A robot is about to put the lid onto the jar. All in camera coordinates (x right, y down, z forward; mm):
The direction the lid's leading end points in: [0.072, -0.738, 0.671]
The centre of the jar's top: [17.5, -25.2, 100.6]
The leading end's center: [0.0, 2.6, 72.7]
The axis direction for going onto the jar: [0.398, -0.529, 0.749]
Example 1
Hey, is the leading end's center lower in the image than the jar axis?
Yes

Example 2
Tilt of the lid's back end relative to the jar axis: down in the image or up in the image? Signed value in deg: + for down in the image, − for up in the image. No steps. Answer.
12

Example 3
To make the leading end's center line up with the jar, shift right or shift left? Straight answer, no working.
Right

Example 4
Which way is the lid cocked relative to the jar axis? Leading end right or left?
Left
